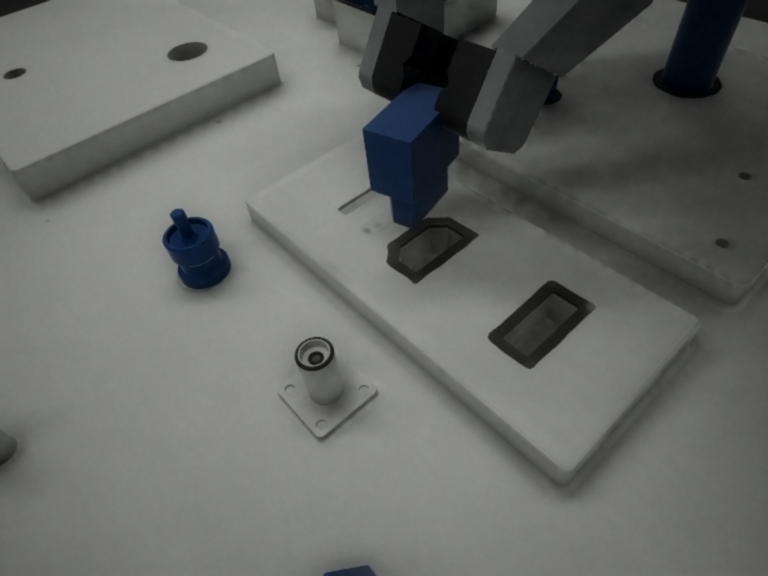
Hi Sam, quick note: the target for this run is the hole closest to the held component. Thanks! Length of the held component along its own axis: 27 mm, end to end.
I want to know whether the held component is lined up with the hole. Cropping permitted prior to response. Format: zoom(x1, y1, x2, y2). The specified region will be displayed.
zoom(280, 70, 560, 350)
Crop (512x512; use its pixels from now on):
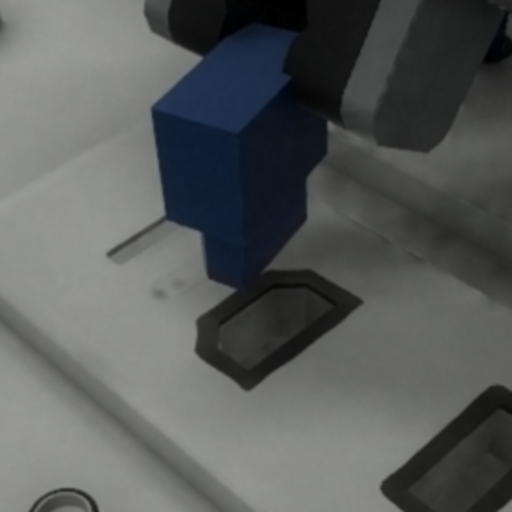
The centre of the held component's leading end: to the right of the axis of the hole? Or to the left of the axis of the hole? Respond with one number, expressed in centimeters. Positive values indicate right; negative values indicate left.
-0.21
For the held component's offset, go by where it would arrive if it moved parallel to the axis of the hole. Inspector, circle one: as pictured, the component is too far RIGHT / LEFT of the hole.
Left
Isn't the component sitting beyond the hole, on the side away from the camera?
Yes
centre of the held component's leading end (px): [252, 246]
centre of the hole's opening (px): [269, 319]
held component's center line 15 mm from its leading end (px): [246, 156]
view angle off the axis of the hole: 44.9°
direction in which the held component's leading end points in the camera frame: [0.10, 0.64, 0.76]
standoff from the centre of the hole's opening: 1.11 cm
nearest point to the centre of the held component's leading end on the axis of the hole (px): [268, 262]
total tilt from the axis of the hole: 0.9°
